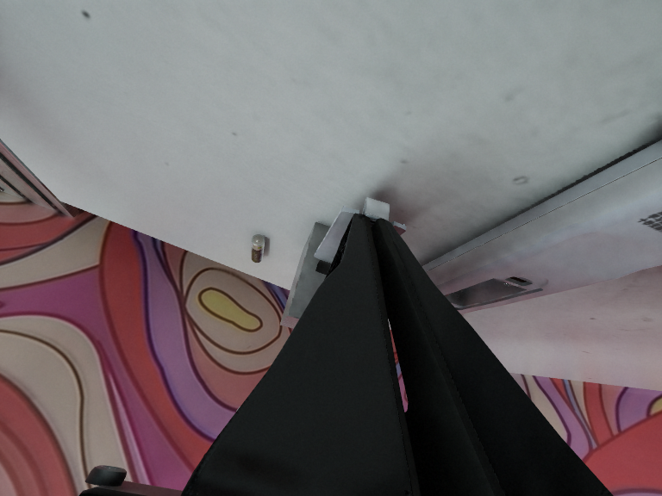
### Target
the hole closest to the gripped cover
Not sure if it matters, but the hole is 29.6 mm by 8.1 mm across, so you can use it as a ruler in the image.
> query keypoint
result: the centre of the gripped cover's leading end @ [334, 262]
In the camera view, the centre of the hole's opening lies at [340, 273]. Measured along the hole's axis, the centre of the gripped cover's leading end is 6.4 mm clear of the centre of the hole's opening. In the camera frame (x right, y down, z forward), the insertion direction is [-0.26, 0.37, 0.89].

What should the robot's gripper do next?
Tilt the gripped cover's back end 3.9° up in the image, pivoting on its leading end. Roll it 2.5° clockwise, as seen from its back end. Move the gripped cover 5.7 mm right and 4.2 mm down in the image. Then push it straight in.
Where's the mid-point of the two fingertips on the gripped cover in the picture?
[363, 230]
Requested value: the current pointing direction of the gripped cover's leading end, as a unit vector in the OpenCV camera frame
[-0.23, 0.31, 0.92]
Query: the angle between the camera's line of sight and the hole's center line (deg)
24.3
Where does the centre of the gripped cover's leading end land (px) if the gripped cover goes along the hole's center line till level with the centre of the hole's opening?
[331, 265]
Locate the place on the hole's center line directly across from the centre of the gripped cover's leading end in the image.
[343, 269]
